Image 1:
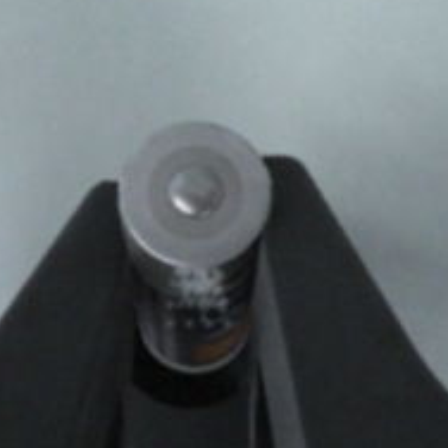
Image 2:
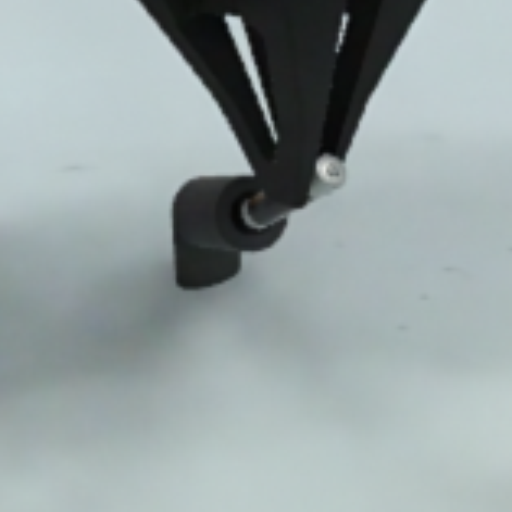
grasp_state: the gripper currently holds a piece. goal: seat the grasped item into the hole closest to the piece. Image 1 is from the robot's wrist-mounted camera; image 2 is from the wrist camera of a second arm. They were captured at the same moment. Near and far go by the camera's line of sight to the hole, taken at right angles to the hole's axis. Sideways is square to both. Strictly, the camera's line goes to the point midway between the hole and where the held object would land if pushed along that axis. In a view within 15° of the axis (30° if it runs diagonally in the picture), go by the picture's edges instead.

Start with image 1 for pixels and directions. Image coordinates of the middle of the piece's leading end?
[195, 317]

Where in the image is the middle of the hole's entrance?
[186, 331]

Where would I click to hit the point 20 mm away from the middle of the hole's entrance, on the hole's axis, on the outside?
[232, 225]

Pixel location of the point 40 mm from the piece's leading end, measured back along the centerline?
[195, 204]

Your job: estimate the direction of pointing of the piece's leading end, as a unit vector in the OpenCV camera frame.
[-0.02, 0.45, 0.89]

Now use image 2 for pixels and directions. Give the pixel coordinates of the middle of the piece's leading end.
[255, 214]

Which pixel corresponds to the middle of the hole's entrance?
[252, 213]

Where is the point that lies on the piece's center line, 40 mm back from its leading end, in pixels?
[325, 174]

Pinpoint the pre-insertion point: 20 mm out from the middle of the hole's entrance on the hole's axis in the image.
[280, 214]

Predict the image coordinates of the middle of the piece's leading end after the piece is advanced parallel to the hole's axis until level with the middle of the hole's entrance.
[251, 214]

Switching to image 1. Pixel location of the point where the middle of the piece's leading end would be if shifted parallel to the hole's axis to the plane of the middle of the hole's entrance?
[189, 330]

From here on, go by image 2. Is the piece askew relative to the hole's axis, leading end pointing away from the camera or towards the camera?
towards

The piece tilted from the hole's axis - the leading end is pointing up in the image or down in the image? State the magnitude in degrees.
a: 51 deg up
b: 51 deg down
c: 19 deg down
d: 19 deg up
c

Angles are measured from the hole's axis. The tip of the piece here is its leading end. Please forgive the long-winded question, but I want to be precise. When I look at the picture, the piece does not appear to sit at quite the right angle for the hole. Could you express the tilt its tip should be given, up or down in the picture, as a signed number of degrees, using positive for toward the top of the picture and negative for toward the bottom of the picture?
+19°
